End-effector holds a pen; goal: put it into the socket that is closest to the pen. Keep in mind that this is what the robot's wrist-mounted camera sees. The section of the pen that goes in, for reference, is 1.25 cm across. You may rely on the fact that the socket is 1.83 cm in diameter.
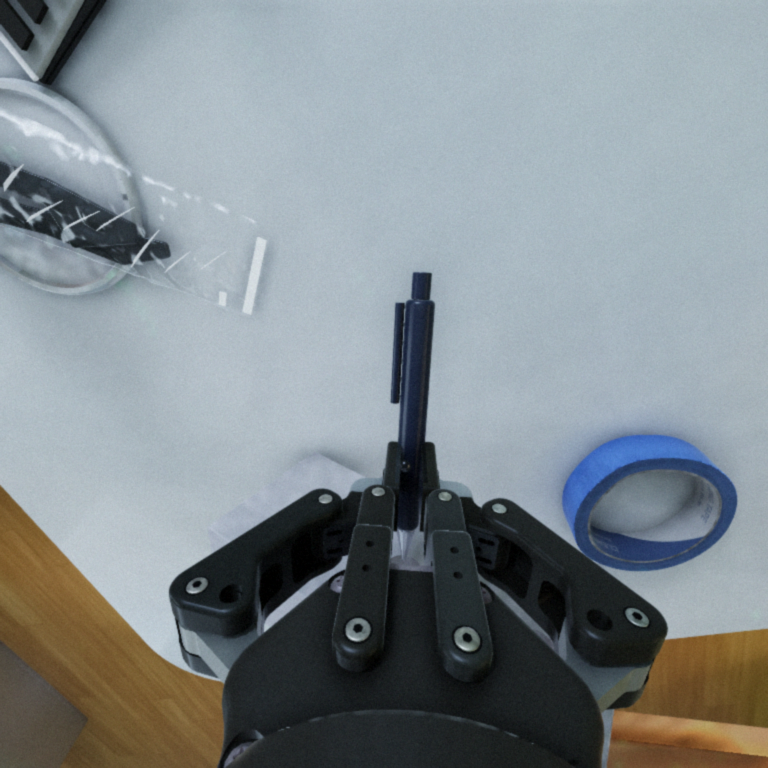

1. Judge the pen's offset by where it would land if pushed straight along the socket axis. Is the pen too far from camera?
Yes
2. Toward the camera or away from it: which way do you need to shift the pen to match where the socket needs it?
Toward
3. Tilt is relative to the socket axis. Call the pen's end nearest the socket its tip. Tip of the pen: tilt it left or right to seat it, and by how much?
Left by 3°
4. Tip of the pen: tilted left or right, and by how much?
Right by 3°
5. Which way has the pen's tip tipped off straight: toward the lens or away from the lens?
Toward the lens, by 12°.
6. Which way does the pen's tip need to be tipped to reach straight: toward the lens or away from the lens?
Away from the lens, by 12°.
